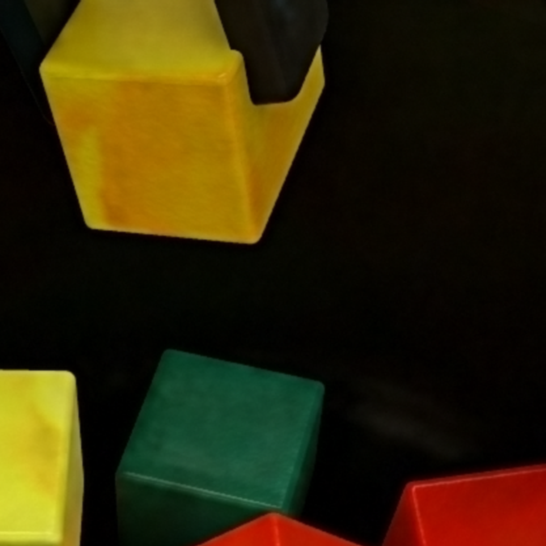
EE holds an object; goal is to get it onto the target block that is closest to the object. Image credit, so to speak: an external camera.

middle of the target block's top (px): [223, 425]
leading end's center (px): [210, 153]
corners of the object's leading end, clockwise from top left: [168, 72], [329, 80], [259, 247], [82, 232]
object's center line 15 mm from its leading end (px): [193, 72]
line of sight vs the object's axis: 53°
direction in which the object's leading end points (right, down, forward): [0.16, 0.66, 0.73]
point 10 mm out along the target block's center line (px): [224, 389]
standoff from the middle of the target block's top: 0.0519 m
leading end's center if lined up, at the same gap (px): [233, 209]
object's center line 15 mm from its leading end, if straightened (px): [212, 74]
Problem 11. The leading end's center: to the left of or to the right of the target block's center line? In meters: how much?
0.0038 m left
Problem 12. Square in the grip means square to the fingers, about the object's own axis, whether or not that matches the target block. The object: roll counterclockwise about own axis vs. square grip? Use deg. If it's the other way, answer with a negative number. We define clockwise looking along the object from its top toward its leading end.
-2
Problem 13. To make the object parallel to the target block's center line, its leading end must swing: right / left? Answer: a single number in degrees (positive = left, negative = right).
11
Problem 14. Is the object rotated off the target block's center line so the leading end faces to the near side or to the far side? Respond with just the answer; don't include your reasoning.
near side
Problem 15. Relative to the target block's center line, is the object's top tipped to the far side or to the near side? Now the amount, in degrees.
3° to the far side
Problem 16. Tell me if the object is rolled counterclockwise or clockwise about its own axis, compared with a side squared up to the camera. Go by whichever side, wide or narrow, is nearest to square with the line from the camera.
clockwise
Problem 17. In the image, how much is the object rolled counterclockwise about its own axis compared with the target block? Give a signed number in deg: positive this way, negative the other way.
-2
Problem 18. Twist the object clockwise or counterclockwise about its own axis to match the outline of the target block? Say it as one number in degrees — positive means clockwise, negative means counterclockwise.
-2
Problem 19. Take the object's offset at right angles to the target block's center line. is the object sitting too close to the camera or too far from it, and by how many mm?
too far from the camera, 12.6 mm
